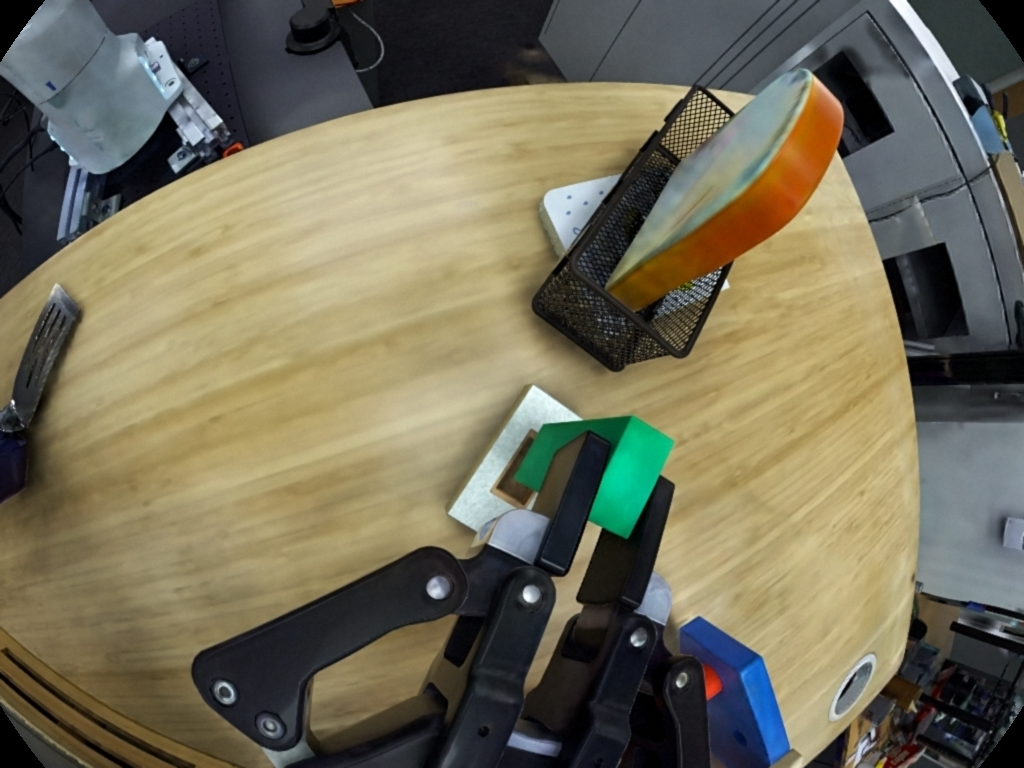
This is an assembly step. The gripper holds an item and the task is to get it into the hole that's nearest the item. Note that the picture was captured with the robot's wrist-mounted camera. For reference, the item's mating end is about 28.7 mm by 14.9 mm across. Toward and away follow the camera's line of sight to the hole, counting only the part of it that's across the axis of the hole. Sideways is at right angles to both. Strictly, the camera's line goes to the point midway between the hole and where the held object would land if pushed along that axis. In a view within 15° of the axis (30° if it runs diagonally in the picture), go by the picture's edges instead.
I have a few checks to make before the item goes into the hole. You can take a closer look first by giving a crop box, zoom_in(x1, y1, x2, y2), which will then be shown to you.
zoom_in(470, 400, 680, 610)
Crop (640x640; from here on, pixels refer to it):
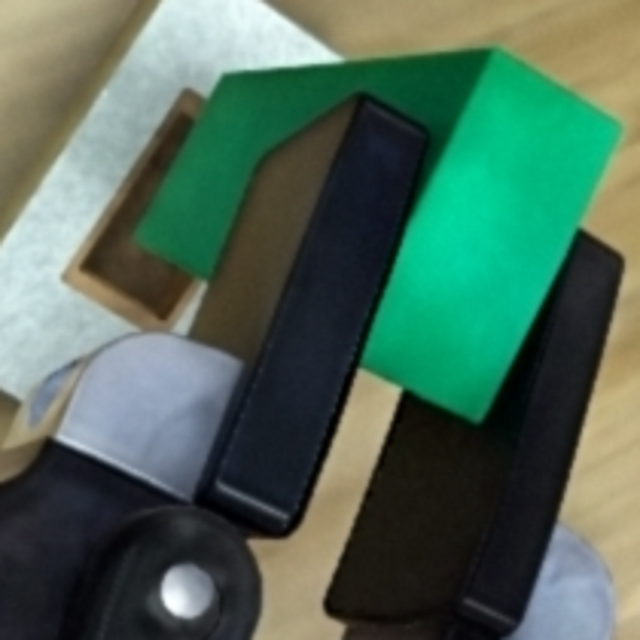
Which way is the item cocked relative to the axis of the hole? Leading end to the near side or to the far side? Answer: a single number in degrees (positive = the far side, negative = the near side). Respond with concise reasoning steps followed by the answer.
If it were straight, the item would be seen about 17° from end-on
It's seen about 15° from end-on
Its tail end leans 17 - 15 = 2° to the near side, so its leading end points to the far side
Answer: 2
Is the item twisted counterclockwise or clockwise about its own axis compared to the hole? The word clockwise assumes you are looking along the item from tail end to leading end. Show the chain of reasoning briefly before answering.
Across its leading end, its midline runs from [173, 262] to [264, 94]
Matched to the hole, that would run from [168, 259] to [269, 97]
So it's rolled about 4° counterclockwise
Answer: Counterclockwise
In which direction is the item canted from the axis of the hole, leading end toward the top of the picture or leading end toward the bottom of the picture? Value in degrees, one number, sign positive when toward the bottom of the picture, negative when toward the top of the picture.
3
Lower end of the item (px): [219, 178]
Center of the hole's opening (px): [174, 215]
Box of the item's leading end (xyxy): [130, 70, 304, 284]
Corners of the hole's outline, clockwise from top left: [184, 105], [269, 162], [164, 323], [77, 269]
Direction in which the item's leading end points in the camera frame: [-0.19, 0.12, 0.98]
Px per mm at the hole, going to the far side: 6.0
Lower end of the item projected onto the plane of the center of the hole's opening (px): [197, 168]
